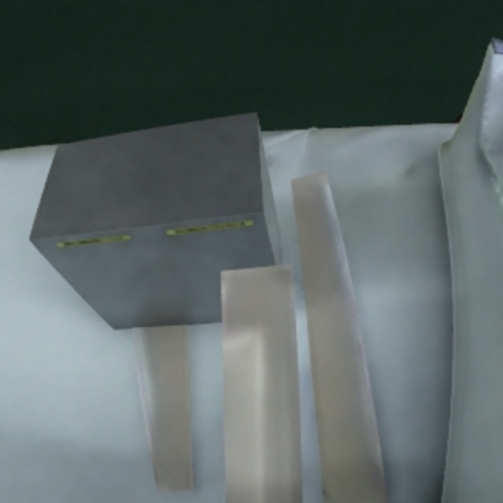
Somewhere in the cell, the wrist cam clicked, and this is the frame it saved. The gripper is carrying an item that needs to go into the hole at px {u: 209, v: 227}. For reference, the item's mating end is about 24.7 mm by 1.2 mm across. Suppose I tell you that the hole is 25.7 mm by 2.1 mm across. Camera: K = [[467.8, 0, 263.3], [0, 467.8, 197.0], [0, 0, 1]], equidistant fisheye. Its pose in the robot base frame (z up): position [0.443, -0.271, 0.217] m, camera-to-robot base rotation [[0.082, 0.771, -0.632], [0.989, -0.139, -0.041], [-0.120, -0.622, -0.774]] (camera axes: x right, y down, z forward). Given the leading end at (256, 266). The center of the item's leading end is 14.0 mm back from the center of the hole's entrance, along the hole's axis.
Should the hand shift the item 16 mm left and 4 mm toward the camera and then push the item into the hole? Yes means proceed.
No. Tilt the item's rear end 6° toward the camera, pivoting on its leading end. Roll it 5° counterclockwise, as seen from its rear end. Then make that move, and slide it straight in.

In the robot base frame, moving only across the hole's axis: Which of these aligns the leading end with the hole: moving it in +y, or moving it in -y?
-y

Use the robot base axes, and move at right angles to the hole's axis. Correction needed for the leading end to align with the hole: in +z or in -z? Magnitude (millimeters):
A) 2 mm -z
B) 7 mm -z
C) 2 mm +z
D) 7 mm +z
D

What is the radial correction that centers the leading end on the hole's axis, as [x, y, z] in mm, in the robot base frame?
[-0.5, -15.5, 6.7]

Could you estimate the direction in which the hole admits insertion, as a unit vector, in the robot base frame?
[-1.00, 0.03, 0.00]

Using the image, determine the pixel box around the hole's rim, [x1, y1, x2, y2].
[174, 221, 245, 233]

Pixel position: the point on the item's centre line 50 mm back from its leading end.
(263, 411)

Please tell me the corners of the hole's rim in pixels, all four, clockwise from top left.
(174, 230), (244, 221), (245, 225), (175, 233)

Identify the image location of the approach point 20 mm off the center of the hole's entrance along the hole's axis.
(208, 276)

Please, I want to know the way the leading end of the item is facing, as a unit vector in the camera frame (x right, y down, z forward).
[-0.05, -0.84, 0.54]

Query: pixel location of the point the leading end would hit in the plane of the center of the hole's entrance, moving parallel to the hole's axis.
(254, 233)

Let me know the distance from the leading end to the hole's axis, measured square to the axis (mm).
17 mm

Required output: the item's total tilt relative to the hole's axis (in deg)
6°
